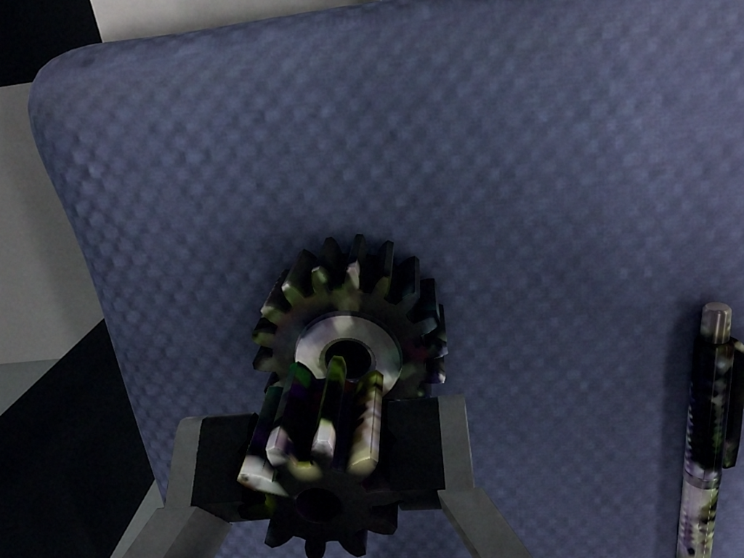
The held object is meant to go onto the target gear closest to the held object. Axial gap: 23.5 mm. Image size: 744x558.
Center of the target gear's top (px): (347, 362)
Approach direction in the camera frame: [0.07, -0.39, 0.92]
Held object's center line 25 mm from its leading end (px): (317, 505)
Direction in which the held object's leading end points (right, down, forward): [0.06, -0.46, 0.89]
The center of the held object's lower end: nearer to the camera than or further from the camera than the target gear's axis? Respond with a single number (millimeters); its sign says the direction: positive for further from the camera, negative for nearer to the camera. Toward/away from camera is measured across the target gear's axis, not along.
-1.8
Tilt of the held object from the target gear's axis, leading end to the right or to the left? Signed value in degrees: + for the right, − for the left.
-1
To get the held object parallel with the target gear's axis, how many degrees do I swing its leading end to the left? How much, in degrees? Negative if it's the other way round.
-1
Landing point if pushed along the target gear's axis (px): (345, 356)
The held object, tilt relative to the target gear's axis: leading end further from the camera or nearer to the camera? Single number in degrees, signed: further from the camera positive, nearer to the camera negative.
-4
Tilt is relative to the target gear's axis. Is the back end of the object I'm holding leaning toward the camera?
No.
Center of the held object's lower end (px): (333, 412)
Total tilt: 4 degrees
